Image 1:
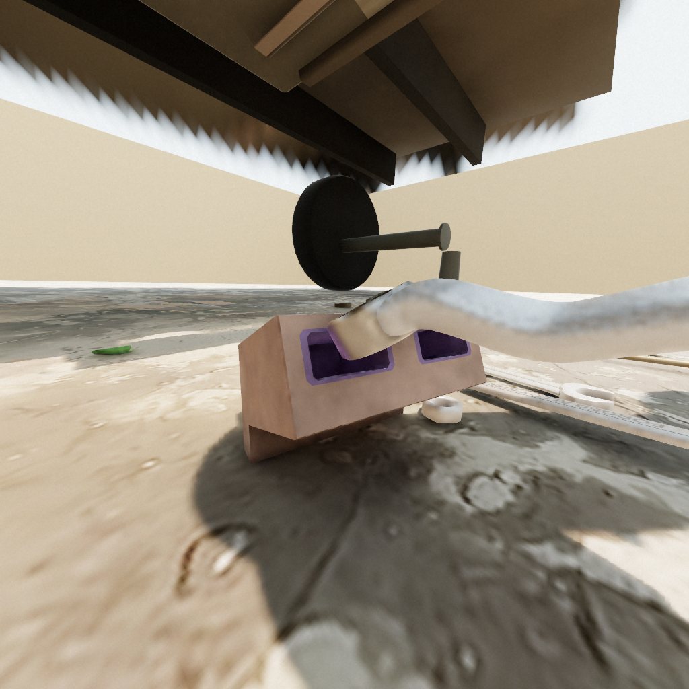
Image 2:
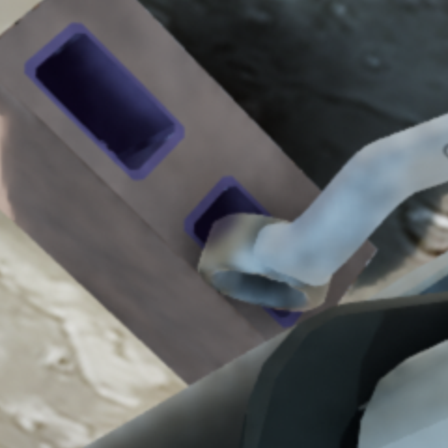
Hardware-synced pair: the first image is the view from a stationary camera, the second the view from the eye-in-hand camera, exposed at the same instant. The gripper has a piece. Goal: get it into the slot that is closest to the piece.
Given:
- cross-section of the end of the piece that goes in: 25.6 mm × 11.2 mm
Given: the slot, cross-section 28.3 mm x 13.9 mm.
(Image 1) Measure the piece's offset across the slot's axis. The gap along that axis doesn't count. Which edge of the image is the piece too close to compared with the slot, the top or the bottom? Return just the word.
top

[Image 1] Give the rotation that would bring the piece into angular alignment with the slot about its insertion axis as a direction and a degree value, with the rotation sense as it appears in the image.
clockwise 22 deg
